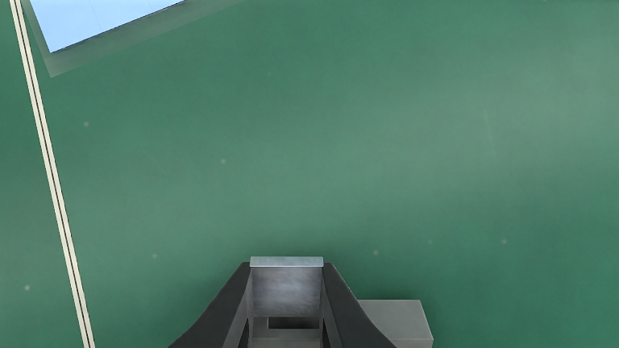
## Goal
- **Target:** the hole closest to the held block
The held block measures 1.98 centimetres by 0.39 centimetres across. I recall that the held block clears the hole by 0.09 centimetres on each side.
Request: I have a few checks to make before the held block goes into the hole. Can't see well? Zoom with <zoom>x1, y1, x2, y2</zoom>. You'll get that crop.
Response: <zoom>170, 138, 380, 348</zoom>
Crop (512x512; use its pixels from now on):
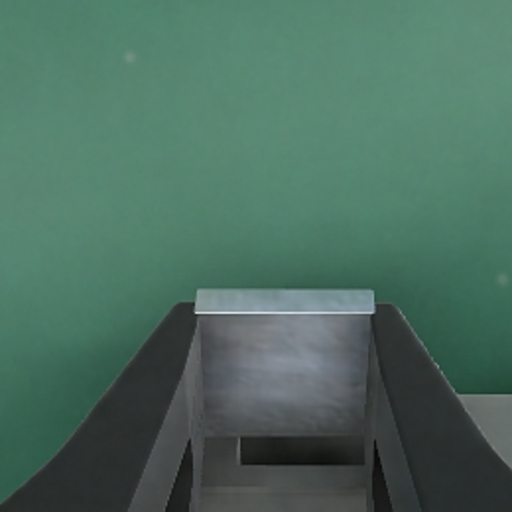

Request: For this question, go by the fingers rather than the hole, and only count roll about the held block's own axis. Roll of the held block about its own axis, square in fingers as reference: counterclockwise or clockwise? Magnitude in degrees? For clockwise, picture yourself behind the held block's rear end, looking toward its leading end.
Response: 0 deg

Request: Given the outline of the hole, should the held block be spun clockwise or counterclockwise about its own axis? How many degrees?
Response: Clockwise, 1 deg

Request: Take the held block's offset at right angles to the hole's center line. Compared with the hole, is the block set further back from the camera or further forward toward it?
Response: Further back

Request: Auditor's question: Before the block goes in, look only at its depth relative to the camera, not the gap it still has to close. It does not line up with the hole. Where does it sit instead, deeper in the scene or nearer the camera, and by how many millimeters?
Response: Deeper in the scene, 2.4 mm

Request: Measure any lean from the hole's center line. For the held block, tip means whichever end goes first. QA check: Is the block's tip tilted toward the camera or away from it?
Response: The tip is tilted 2° away from the camera.

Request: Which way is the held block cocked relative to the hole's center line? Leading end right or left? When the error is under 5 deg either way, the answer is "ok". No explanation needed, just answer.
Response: ok
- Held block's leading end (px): (285, 423)
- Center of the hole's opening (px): (327, 446)
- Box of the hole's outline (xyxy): [235, 427, 420, 465]
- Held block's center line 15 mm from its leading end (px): (285, 332)
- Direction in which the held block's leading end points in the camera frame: [-0.03, 0.86, 0.50]
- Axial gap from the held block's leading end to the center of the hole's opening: 1.2 mm
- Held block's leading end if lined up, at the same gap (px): (327, 439)
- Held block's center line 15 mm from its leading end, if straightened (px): (284, 329)
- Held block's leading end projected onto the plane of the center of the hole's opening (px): (285, 430)
